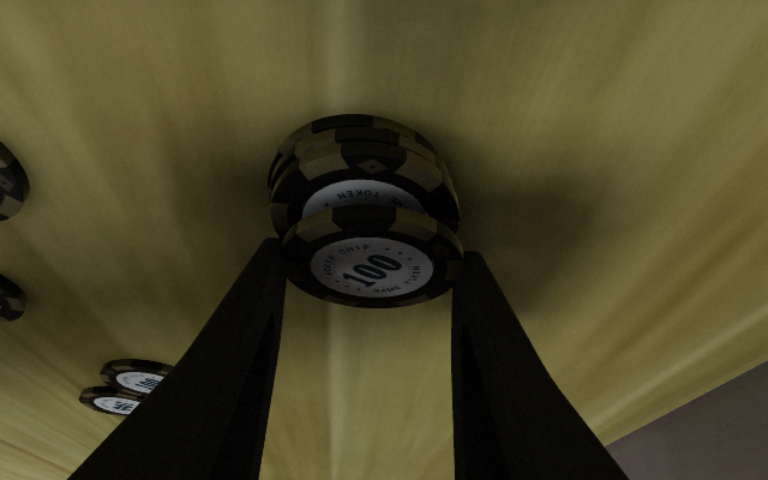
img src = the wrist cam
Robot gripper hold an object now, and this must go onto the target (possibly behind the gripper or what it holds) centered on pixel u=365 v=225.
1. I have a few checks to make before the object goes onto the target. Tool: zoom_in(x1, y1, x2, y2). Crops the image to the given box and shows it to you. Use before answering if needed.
zoom_in(230, 40, 600, 410)
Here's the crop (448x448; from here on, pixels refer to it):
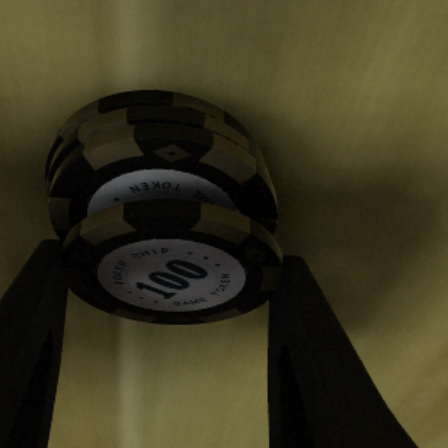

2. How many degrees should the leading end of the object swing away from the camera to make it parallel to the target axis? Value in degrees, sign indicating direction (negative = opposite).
+5

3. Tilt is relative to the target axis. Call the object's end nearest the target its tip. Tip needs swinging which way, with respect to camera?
Away from the camera.

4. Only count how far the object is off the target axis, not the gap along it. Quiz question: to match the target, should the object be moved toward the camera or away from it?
Toward it

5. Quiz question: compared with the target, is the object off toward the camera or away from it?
Away from it
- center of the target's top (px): [163, 224]
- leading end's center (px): [172, 264]
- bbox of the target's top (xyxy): [48, 136, 278, 287]
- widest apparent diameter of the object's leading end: 220 px
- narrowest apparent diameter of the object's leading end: 113 px
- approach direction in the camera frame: [0.03, -0.79, 0.62]
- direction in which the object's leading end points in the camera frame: [0.02, -0.84, 0.54]
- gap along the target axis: 0.29 cm
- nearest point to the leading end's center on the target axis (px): [162, 237]
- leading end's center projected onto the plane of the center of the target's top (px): [172, 251]
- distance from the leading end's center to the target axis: 0.81 cm
